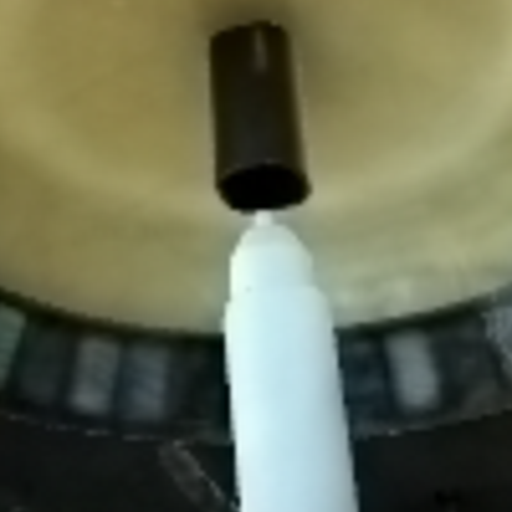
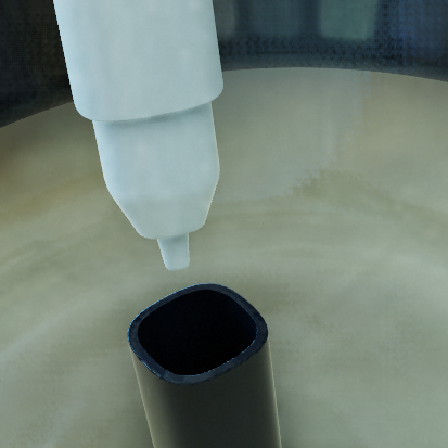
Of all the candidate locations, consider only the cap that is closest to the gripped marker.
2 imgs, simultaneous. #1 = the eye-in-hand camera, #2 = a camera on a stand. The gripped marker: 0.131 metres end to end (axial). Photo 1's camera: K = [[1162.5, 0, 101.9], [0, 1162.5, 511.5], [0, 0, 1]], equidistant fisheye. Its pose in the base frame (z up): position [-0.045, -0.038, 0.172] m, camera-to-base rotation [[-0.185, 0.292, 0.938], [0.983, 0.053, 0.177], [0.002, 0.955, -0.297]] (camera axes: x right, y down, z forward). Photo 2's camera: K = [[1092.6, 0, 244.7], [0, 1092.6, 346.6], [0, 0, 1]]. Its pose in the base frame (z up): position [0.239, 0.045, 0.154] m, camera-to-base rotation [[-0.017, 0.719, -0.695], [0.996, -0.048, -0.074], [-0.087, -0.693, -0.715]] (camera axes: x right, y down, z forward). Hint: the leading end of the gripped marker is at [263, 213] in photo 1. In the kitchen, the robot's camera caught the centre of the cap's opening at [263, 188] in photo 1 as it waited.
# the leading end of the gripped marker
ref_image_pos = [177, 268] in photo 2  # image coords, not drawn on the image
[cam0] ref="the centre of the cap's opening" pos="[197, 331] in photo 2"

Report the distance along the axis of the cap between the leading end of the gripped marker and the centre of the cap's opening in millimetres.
8.4 mm

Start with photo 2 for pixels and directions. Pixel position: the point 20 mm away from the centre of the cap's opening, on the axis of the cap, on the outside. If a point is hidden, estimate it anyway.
[178, 218]

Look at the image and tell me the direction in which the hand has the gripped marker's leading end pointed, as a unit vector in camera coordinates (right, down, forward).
[0.11, 0.83, 0.55]

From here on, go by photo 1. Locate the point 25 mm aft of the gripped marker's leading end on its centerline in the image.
[276, 318]

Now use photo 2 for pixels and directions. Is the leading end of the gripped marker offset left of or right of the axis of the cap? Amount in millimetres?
1.1 mm left

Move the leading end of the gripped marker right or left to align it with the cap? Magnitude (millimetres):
1.1 mm right

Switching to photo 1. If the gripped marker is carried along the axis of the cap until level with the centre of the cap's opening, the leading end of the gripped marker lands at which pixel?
[260, 176]

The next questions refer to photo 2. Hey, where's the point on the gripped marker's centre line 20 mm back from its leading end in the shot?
[154, 129]

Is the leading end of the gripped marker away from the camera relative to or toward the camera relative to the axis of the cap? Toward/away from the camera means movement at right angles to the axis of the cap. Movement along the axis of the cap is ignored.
Away

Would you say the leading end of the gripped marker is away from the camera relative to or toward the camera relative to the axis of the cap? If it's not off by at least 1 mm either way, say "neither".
Away

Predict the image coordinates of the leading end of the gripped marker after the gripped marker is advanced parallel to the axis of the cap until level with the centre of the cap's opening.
[185, 312]

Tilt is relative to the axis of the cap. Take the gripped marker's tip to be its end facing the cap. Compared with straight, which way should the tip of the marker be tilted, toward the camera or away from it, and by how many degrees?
Away from the camera, 12°

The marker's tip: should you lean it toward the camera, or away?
away
